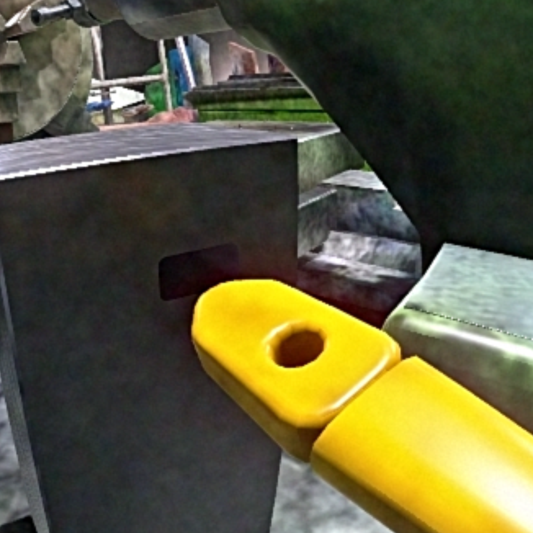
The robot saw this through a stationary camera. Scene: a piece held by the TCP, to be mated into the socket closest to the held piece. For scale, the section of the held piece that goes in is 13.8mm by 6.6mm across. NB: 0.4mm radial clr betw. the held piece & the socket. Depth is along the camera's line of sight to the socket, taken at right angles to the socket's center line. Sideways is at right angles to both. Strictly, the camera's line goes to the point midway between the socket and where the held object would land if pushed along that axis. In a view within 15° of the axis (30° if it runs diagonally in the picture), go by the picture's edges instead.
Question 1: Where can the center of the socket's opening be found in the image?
(200, 271)
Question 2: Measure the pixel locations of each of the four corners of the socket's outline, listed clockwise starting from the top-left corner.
(157, 258), (237, 241), (238, 283), (160, 302)
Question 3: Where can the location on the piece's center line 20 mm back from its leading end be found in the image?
(319, 380)
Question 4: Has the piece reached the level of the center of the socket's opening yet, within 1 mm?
no
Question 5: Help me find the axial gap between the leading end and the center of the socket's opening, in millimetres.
16.6 mm
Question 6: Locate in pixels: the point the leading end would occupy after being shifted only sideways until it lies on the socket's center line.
(260, 309)
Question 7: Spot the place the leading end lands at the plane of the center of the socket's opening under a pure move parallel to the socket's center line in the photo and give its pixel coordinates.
(158, 267)
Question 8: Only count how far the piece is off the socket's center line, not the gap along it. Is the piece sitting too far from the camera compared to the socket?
No
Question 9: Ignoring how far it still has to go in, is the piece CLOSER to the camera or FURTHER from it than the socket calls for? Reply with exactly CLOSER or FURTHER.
CLOSER
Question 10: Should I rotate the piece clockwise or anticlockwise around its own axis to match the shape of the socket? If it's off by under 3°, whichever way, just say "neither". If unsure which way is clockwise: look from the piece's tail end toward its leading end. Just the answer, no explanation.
clockwise
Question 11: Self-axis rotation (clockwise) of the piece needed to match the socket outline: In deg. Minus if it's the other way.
19.2
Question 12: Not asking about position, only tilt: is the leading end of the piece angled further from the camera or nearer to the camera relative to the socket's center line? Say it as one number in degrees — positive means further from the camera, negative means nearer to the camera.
-0.9
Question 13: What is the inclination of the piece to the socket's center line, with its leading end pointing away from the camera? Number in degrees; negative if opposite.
-0.9
